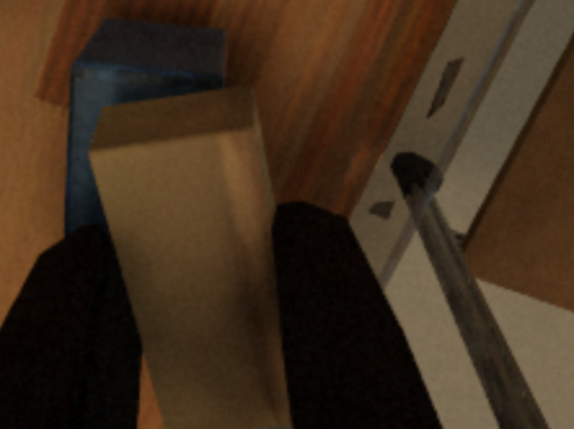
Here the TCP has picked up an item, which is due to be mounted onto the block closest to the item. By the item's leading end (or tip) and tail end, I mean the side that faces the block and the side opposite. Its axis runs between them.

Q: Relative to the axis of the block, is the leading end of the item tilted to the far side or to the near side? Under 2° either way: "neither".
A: Near side
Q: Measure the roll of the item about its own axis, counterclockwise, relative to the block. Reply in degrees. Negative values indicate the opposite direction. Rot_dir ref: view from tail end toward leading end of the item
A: 16
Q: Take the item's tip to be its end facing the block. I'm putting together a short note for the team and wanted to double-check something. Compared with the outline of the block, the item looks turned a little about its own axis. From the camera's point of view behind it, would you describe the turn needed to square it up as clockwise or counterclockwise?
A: Clockwise
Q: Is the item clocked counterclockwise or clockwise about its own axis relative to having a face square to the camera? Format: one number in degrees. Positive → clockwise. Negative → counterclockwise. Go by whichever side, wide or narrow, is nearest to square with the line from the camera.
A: -14
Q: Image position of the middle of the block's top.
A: (135, 223)
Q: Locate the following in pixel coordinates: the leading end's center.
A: (209, 240)
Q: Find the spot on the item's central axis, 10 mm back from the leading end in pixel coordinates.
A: (207, 282)
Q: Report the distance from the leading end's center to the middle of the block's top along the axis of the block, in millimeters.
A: 3.5
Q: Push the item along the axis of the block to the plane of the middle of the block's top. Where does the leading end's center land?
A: (210, 229)
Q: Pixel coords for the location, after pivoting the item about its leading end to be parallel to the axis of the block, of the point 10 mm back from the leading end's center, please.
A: (207, 278)
